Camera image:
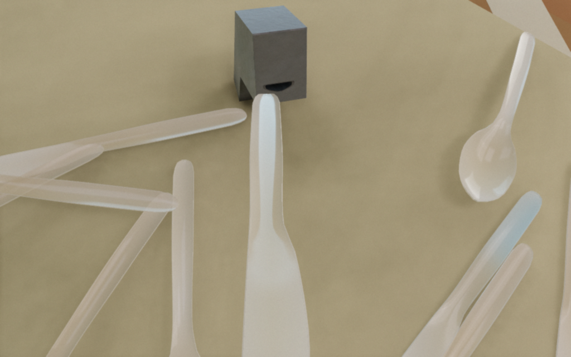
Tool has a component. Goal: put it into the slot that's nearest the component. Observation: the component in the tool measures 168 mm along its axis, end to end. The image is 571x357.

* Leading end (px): (266, 94)
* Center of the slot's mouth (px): (278, 87)
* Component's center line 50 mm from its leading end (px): (267, 157)
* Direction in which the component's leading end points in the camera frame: [-0.04, -0.60, 0.80]
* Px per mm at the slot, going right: 2.0
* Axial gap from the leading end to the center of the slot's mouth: 1.0 cm
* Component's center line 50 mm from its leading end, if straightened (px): (302, 151)
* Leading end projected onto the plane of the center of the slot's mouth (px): (260, 84)

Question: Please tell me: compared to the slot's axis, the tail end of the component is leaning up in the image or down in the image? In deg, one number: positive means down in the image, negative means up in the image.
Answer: 1

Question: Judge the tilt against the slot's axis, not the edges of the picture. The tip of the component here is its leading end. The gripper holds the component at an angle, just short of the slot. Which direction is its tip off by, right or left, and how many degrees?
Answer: Right, 15 degrees

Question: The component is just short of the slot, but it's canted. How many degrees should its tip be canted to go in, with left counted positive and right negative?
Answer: +15°

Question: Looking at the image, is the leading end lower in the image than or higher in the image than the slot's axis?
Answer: Higher

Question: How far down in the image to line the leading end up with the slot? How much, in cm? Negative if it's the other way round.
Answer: 0.2

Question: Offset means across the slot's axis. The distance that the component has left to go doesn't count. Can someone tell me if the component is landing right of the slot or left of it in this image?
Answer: It's landing left of it.
